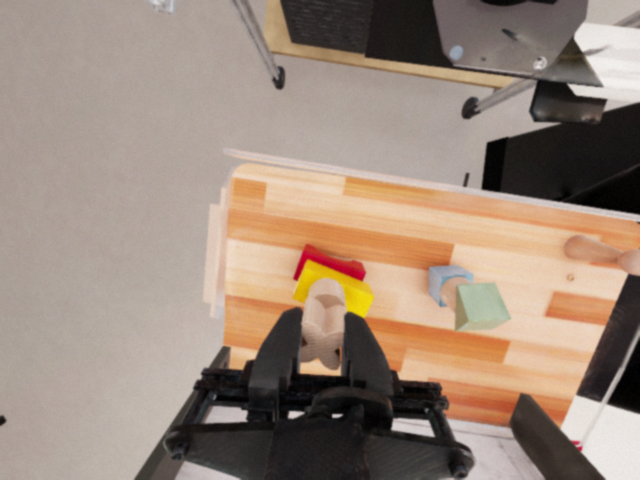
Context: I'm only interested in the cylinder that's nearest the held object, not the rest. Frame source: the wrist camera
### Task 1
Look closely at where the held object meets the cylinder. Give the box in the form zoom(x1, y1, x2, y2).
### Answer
zoom(270, 250, 380, 360)
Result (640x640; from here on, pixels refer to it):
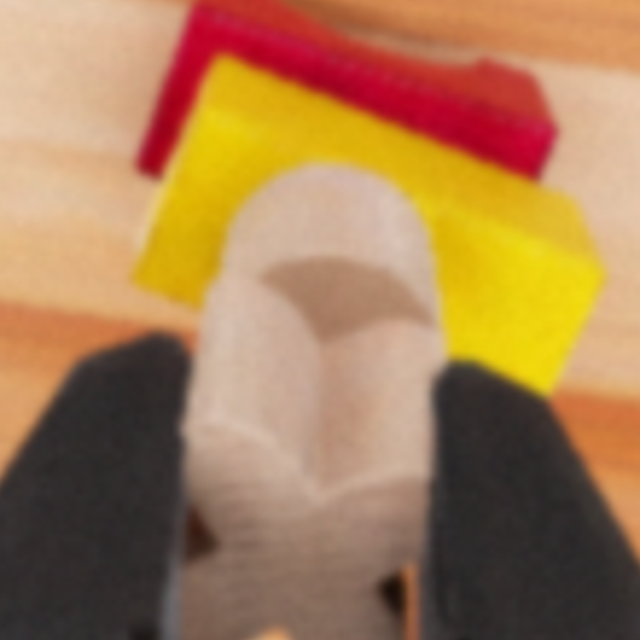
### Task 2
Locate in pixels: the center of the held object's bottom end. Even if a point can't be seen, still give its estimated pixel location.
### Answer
[303, 403]
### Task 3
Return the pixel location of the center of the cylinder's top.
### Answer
[325, 365]
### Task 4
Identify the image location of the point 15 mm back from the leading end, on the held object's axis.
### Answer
[299, 496]
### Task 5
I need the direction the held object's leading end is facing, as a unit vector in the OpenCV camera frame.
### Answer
[0.03, -0.29, 0.96]
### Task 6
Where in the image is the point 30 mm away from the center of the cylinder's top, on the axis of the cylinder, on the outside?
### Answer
[321, 513]
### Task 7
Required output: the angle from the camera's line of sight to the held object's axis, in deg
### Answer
34
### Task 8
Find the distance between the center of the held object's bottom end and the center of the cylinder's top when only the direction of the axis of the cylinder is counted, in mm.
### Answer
19.8
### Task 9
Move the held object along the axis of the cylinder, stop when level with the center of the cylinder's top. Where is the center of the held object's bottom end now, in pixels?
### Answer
[308, 317]
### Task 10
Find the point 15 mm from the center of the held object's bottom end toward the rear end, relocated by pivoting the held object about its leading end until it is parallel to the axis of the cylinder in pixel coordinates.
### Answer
[299, 484]
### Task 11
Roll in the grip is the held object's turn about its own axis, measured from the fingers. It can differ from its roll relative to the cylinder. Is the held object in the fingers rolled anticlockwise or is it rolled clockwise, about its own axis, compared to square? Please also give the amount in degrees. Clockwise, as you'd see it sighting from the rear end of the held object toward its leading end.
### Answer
10° clockwise
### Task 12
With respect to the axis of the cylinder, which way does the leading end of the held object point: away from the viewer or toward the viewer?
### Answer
Toward
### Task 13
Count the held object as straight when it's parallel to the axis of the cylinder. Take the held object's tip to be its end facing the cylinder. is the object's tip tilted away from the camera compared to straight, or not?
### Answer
no
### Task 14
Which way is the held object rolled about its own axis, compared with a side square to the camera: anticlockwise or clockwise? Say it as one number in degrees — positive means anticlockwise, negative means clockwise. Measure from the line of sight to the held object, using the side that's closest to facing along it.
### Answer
-11
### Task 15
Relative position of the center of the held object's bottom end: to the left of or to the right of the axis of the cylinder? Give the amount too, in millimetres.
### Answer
2.3 mm left
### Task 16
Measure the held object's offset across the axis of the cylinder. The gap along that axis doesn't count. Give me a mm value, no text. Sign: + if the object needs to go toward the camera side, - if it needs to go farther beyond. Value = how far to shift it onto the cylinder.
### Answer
-6.0
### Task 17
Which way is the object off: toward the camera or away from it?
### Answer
Toward the camera, 6.0 mm.
